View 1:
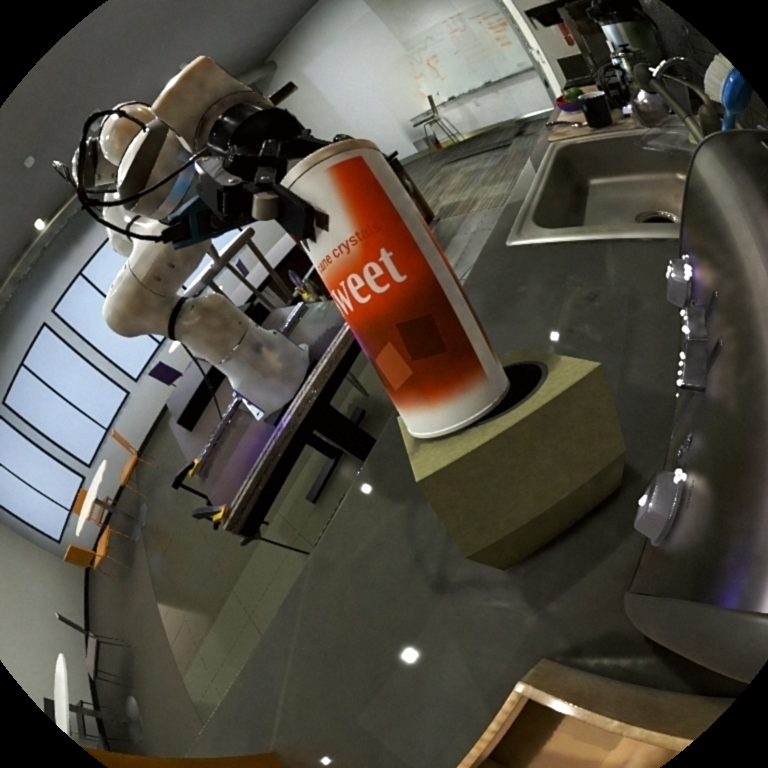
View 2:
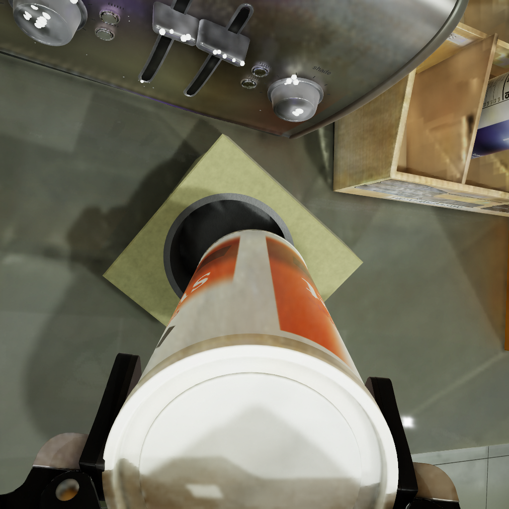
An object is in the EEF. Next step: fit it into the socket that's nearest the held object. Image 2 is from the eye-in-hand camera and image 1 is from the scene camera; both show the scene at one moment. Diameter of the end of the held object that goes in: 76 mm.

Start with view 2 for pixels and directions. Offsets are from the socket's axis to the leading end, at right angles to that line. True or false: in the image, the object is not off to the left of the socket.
True
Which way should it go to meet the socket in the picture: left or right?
Left
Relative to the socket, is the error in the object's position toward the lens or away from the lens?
Away from the lens
